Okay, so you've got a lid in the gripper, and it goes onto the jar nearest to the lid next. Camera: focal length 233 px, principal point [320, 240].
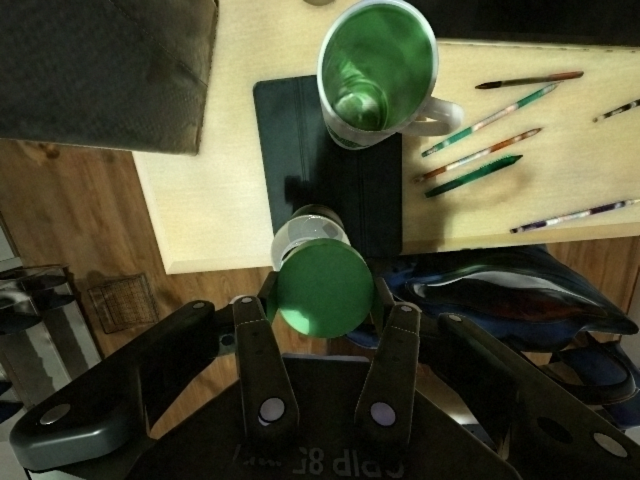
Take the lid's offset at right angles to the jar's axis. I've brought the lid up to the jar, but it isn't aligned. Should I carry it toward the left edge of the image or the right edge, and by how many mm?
The left edge, 12.9 mm
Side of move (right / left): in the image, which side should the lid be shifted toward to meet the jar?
Left
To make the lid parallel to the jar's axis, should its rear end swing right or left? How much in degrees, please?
0°
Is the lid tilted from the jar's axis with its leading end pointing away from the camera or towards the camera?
away
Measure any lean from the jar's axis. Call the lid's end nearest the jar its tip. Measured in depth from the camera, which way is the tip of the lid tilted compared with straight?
Away from the camera
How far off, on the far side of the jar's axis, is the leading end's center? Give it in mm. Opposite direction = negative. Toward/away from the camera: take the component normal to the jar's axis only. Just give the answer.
-9.7
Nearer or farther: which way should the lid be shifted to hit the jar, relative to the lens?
Farther
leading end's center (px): [324, 282]
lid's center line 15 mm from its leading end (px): [324, 291]
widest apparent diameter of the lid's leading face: 90 px
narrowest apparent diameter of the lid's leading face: 86 px
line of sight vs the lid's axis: 20°
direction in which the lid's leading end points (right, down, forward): [0.01, -0.16, 0.99]
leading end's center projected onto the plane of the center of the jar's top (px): [324, 262]
